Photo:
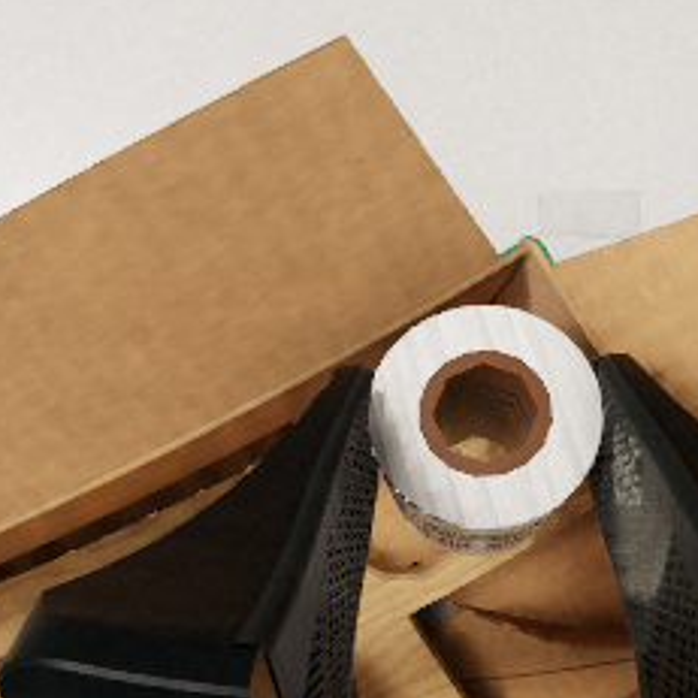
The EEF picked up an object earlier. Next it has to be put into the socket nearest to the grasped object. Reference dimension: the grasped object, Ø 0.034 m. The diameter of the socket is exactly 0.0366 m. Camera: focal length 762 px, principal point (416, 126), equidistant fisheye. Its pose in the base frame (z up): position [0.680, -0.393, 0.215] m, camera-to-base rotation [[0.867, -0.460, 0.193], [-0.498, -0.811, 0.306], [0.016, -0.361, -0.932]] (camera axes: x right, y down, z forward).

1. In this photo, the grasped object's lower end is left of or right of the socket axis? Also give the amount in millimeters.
14.8 mm right
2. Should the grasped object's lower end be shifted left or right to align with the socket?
Left
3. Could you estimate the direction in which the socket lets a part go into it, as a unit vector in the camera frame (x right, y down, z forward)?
[-0.02, 0.36, 0.93]
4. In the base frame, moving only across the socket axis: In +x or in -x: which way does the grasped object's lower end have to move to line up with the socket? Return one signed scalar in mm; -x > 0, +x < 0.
18.7
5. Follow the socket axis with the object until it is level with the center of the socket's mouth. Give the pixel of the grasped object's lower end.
(461, 459)
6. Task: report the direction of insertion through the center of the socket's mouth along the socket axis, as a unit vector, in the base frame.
[0.00, 0.00, -1.00]
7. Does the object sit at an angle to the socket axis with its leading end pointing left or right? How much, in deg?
4 degrees right
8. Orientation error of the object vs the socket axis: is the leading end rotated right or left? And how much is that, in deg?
4 degrees right
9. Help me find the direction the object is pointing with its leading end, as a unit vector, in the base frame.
[-0.08, -0.27, -0.96]
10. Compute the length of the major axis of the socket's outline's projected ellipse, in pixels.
156
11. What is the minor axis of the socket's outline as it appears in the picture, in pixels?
147
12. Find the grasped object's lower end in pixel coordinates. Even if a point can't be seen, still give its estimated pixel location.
(477, 472)
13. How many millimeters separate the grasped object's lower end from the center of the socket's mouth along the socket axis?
Hard to tell when looking along the axis: roughly 28 to 49 mm. A look from the side would help.
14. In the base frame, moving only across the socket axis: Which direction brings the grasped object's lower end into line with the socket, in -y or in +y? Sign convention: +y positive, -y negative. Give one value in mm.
-2.9
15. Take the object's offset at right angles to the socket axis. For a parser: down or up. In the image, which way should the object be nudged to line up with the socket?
down
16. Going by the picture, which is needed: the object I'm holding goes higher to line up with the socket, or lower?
lower
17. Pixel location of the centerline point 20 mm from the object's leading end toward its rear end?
(480, 451)
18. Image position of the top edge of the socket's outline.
(402, 429)
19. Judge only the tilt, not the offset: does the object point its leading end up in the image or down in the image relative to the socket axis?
Down
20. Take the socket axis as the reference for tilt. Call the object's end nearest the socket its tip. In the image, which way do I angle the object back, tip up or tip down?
Tip up
